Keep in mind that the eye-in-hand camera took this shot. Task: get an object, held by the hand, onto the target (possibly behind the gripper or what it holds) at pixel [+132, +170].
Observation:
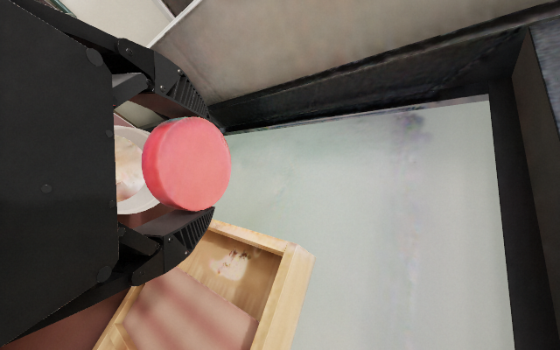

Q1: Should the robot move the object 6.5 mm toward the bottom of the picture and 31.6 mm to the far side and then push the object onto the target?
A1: Not yet. That move goes the wrong way. Tilt the object's back end 14° to the near side, pivoting on its leading end. Shift the object 6.5 mm toward the bottom of the picture and 31.6 mm to the near side. Then push it straight on.

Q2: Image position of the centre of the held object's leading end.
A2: (188, 164)

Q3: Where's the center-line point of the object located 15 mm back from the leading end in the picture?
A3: (202, 164)

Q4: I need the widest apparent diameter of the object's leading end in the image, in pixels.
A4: 91 px

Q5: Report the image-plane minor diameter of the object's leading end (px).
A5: 77 px

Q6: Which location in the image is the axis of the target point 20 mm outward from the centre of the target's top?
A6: (142, 171)

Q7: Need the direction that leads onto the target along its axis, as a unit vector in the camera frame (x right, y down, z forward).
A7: [-0.79, -0.04, 0.61]

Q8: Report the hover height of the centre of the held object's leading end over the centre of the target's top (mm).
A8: 20.5 mm

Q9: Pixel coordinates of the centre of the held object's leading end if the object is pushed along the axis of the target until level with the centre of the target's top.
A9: (176, 164)

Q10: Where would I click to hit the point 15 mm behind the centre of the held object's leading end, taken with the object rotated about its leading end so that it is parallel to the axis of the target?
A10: (198, 164)

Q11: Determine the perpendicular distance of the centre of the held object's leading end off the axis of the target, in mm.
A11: 32.3 mm
